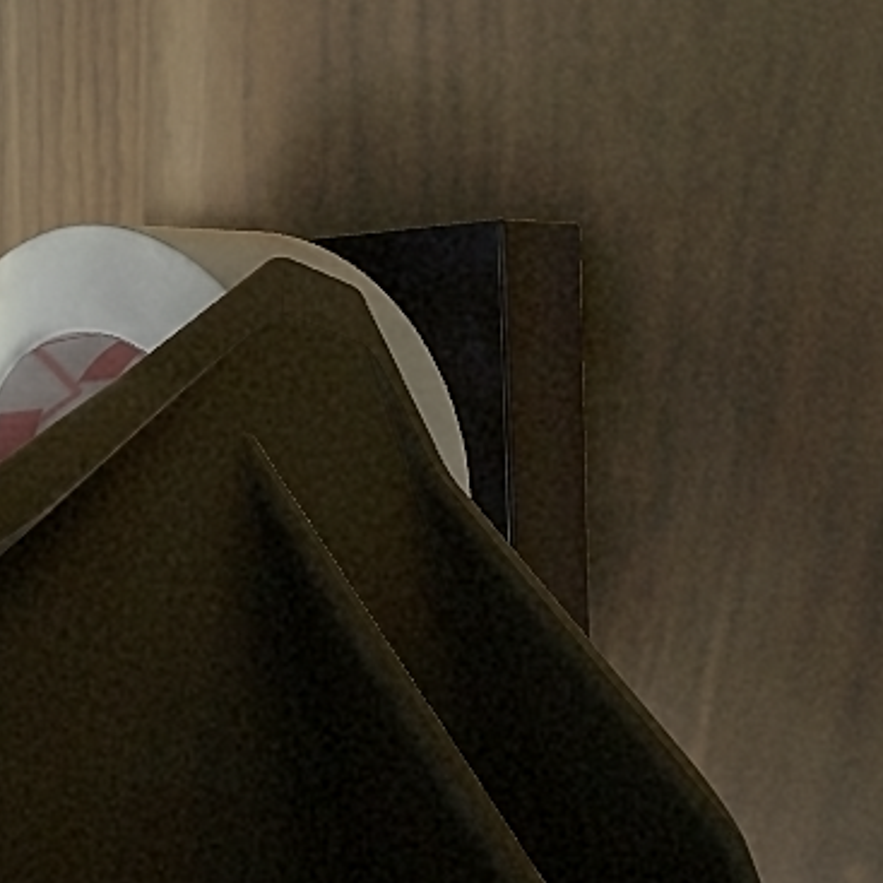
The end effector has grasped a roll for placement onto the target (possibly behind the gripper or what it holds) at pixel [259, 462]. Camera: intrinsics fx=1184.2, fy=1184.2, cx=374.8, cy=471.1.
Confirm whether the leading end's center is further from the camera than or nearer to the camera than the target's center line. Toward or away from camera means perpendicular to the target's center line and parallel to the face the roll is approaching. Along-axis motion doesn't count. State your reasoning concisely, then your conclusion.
Leading end at (255, 487), target at (259, 462)
Gap along the axis ≈ 16.5 mm
Pushed straight on, it lands at (338, 470)
Its miss has a component of 76.8 px nearer to the camera
Scale that way ≈ 4.78 px/mm
Offset = 76.8 / 4.78 = 16.1 mm
Final answer: Nearer
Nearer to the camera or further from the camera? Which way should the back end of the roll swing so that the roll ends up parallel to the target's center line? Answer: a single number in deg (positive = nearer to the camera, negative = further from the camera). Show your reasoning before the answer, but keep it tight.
Leading end at (255, 487)
10 mm back along its center line: (203, 498)
If it were straight, that would be at (197, 498)
The difference has a component of 5.0 px nearer to the camera
At about 5.14 px/mm, that's 5.0 / 5.14 = 1.0 mm
Its back end leans asin(1.0 / 10) = 6° that way, so its leading end points further from the camera
Final answer: -6
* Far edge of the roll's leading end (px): (90, 516)
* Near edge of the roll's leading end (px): (466, 449)
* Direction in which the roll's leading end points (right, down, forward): [0.57, -0.13, 0.81]
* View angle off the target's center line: 47°
